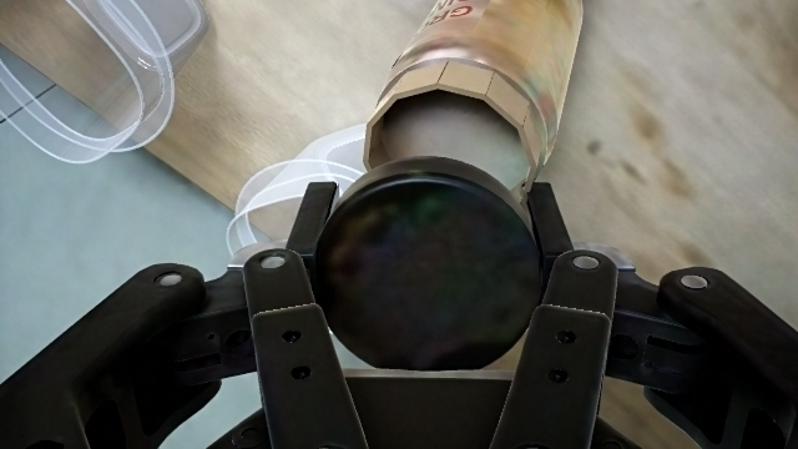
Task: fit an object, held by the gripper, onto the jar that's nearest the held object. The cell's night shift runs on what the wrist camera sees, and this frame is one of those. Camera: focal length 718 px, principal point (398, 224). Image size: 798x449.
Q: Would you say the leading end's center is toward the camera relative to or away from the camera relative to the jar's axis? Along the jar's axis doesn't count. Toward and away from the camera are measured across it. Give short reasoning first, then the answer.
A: Leading end at (428, 256), jar at (447, 163)
Gap along the axis ≈ 20.5 mm
Pushed straight on, it lands at (448, 203)
Its miss has a component of 37.2 px away from the camera
Scale that way ≈ 3.31 px/mm
Offset = 37.2 / 3.31 = 11.2 mm
Final answer: away
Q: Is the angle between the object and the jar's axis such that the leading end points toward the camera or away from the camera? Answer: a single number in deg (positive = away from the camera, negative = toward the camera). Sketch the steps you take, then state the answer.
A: If it were straight, the object would be seen about 43° from end-on
It's seen about 25° from end-on
Its rear end leans 43 - 25 = 18° toward the camera, so its leading end points away from the camera
Final answer: 18
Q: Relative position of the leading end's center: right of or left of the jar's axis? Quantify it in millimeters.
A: right, 3.6 mm
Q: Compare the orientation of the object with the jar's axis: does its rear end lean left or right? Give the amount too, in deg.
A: right, 6°
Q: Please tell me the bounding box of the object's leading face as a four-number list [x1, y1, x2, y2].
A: [323, 155, 535, 347]
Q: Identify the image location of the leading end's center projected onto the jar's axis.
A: (427, 214)
